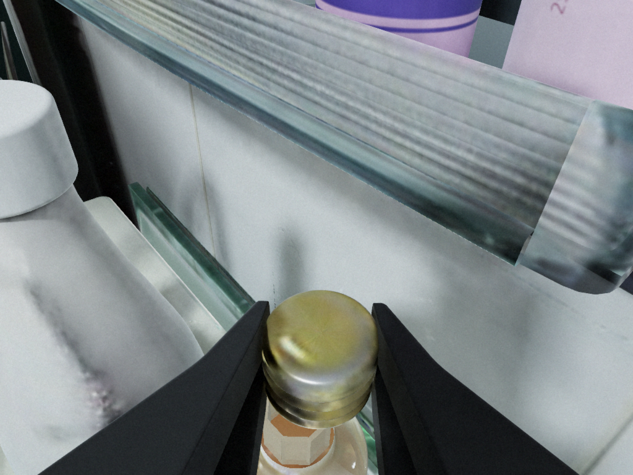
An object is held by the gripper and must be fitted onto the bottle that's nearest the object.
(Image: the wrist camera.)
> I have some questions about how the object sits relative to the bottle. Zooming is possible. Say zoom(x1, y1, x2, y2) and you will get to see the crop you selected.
zoom(210, 245, 440, 475)
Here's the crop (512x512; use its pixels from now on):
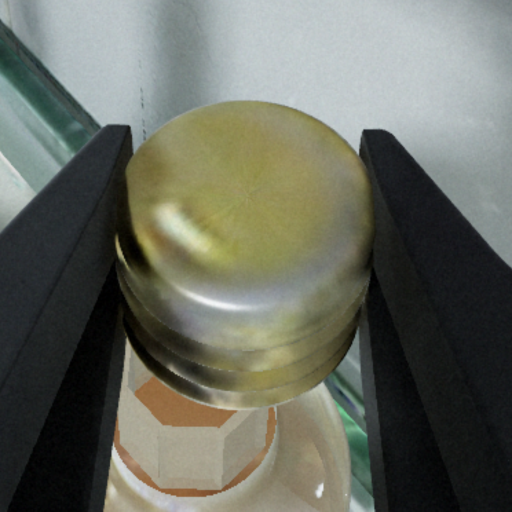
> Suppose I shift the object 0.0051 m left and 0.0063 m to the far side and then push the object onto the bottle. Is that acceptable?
No. Swing the object's rear end 4 deg to the far side, pivoting on its bottom. Then make that move, and push it straight on.
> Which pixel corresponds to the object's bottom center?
[240, 290]
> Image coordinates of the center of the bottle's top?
[194, 363]
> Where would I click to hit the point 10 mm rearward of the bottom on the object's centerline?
[242, 240]
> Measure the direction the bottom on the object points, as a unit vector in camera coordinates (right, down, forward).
[-0.02, 0.71, 0.70]
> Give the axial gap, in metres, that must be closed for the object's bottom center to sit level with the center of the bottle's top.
0.0267 m
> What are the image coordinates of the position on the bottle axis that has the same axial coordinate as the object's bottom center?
[195, 239]
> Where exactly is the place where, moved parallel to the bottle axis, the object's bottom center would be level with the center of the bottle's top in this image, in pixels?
[232, 411]
